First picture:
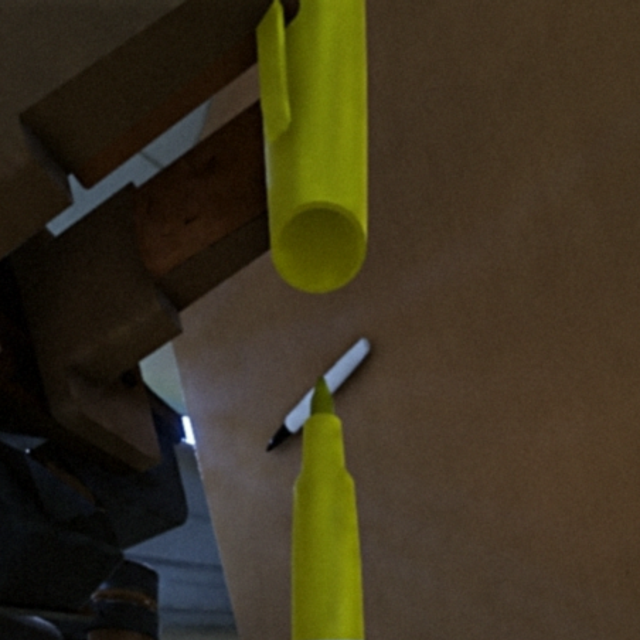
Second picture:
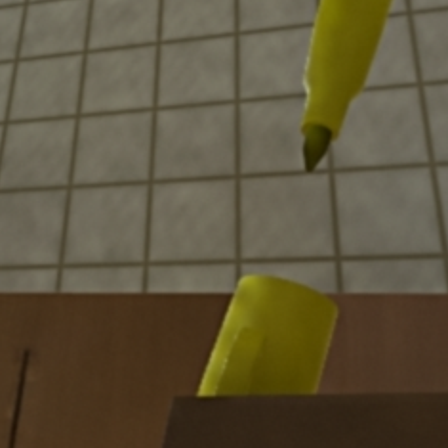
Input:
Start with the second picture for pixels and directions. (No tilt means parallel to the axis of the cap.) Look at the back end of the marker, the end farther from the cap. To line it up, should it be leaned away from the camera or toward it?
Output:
Away
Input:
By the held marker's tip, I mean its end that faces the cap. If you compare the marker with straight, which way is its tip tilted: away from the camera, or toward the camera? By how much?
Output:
Away from the camera, 2 degrees
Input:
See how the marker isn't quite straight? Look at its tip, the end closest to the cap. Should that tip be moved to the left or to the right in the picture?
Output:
Left
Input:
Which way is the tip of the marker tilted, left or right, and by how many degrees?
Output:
Right, 3 degrees
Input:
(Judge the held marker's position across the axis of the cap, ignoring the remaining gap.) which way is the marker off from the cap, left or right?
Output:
left
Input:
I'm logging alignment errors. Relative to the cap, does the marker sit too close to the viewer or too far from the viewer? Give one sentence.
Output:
It sits too close to the viewer.
